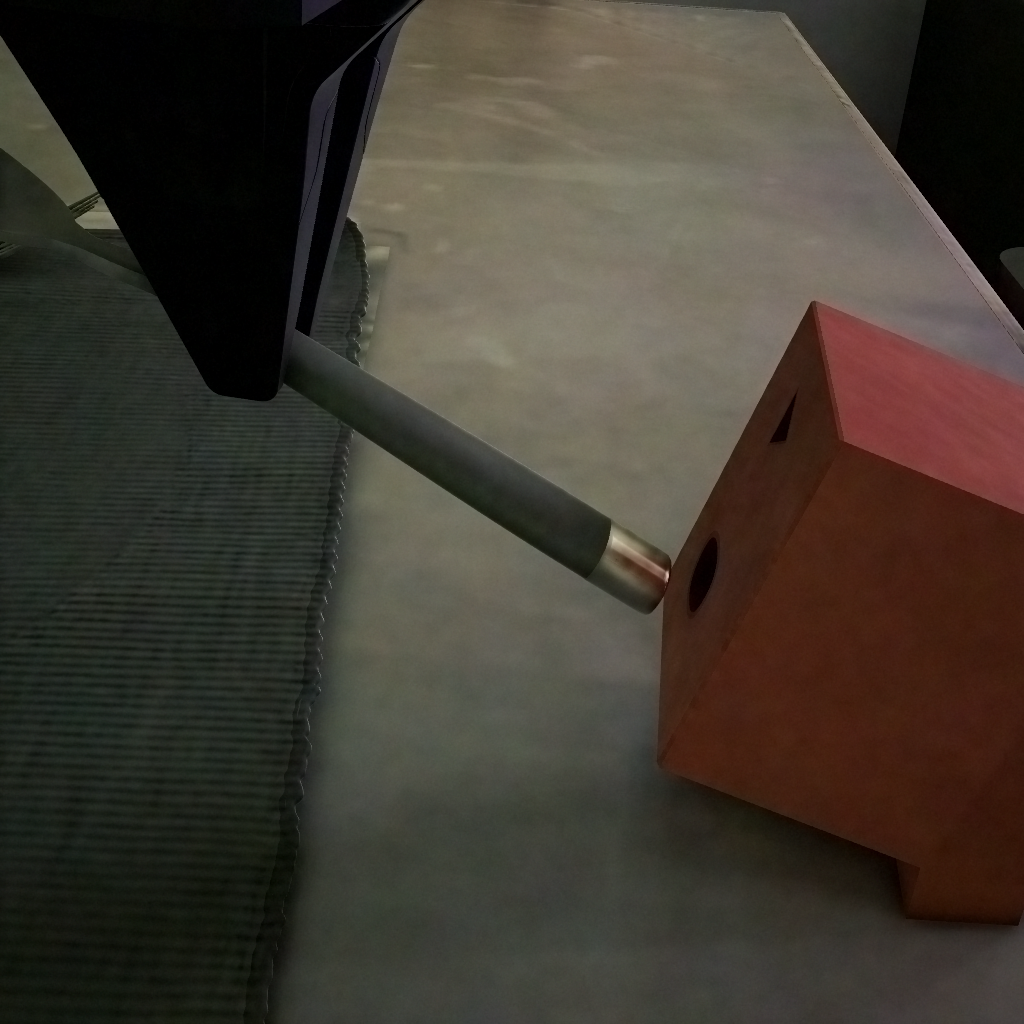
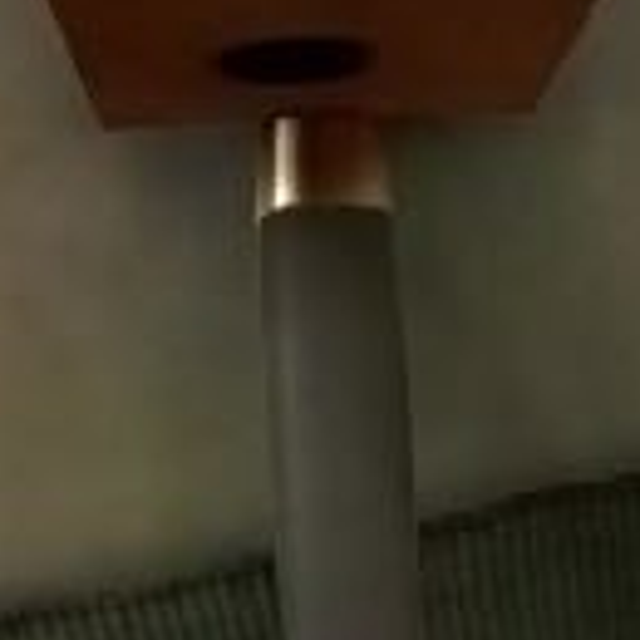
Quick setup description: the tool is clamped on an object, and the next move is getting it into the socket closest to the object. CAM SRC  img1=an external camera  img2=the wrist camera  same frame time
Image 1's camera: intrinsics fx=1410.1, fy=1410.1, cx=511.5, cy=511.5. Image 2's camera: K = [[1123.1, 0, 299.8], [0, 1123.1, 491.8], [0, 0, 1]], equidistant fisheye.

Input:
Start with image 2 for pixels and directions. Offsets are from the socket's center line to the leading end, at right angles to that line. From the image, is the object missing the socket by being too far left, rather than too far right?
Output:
No
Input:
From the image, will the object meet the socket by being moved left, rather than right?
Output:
Yes
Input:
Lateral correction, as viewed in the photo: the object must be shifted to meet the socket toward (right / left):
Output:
Left
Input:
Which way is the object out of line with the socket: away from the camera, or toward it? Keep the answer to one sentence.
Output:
It is out of line away from the camera.
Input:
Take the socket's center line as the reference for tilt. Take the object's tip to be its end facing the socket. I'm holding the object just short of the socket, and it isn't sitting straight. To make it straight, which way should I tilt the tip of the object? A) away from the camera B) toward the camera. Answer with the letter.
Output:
B
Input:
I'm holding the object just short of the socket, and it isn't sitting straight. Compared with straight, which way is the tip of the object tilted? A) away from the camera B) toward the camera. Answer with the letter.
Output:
A
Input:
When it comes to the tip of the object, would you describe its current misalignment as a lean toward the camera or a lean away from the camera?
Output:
Away
